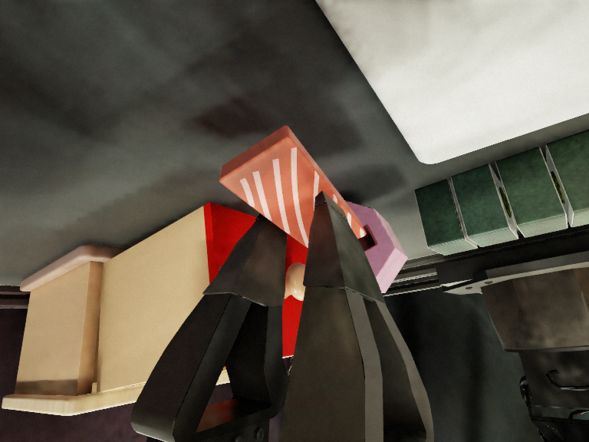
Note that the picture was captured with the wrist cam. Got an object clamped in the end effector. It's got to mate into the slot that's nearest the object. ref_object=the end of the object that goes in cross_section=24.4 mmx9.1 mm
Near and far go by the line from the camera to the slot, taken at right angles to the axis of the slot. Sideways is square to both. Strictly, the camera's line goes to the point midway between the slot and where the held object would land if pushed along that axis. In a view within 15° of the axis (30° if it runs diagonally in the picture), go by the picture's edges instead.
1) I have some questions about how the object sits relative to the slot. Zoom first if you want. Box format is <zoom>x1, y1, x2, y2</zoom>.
<zoom>240, 150, 470, 380</zoom>
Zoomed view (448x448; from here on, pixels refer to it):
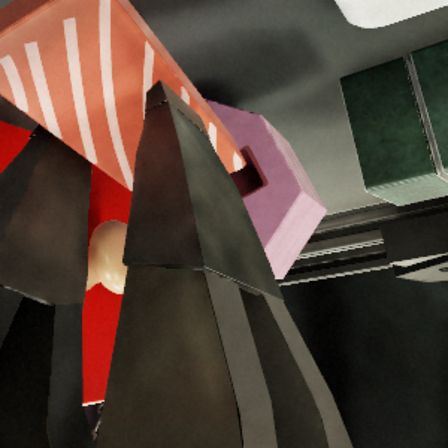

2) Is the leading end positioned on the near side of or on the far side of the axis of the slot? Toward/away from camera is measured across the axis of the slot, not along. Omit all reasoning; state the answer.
near side

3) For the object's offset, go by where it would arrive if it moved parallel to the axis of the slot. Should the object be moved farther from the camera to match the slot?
Yes

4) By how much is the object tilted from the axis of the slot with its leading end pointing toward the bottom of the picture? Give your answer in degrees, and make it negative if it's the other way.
+6.9

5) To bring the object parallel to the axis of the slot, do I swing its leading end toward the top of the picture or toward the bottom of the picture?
up

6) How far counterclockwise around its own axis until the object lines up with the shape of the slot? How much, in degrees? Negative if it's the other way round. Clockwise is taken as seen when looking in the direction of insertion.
0.0

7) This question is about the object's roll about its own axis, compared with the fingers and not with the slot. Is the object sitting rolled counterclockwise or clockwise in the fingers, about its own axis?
counterclockwise
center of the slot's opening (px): (212, 189)
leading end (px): (195, 174)
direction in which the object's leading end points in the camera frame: [0.44, 0.36, 0.82]
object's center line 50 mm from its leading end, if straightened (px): (94, 118)
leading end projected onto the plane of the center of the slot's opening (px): (231, 194)
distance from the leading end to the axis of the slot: 0.0058 m
